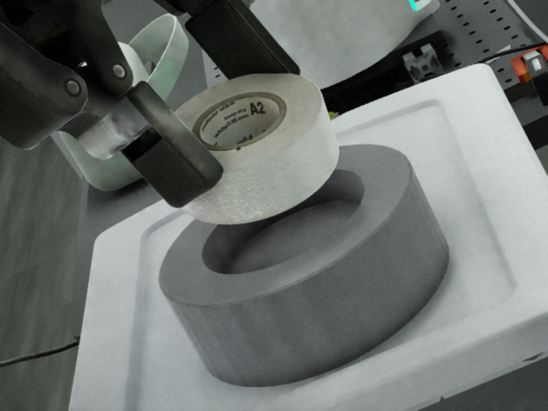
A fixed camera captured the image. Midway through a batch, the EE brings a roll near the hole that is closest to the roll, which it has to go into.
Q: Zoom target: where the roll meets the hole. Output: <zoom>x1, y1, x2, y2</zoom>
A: <zoom>150, 90, 420, 360</zoom>
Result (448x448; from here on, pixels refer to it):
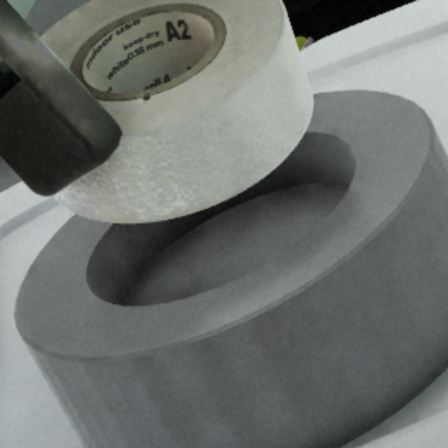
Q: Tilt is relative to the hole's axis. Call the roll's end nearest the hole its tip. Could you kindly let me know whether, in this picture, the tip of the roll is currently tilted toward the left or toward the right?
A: The tip is tilted toward the left.
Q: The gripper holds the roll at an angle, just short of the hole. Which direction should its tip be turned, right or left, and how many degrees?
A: Right, 5.9 degrees
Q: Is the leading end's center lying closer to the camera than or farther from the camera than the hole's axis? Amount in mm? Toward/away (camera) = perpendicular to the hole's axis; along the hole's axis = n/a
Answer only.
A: farther, 1 mm
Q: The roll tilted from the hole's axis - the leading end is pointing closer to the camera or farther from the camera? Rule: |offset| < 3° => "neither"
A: farther
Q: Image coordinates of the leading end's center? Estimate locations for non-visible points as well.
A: (178, 134)
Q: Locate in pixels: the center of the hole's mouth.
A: (219, 216)
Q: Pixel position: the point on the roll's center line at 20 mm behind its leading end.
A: (147, 50)
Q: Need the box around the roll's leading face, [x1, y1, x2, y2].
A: [44, 51, 314, 224]
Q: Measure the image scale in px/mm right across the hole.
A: 5.1
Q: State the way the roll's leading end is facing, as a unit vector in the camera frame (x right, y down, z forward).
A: [0.29, 0.77, 0.57]
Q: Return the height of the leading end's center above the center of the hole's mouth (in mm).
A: 19 mm
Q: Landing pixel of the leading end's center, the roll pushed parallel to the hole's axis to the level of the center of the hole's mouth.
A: (219, 214)
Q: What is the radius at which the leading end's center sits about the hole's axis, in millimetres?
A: 1 mm
